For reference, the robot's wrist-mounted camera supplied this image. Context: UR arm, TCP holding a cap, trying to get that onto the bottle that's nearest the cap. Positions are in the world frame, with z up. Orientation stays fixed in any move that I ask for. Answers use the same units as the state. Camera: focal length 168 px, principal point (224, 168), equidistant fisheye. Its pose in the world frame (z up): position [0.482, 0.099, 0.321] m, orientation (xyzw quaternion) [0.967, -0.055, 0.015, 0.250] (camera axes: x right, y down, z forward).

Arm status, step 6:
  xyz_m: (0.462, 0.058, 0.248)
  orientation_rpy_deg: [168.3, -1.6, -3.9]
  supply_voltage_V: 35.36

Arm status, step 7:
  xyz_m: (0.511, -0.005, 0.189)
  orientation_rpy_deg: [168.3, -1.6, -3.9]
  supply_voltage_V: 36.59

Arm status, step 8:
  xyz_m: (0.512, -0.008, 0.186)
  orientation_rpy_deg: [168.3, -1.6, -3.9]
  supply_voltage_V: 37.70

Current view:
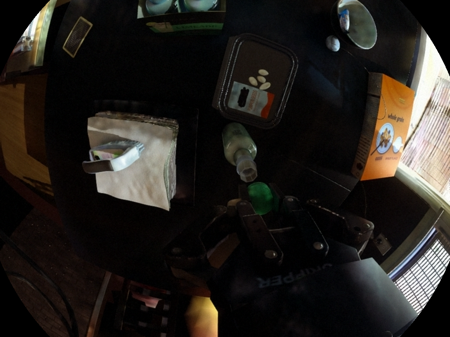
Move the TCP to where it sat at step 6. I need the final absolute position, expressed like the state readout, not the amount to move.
(0.462, 0.058, 0.248)
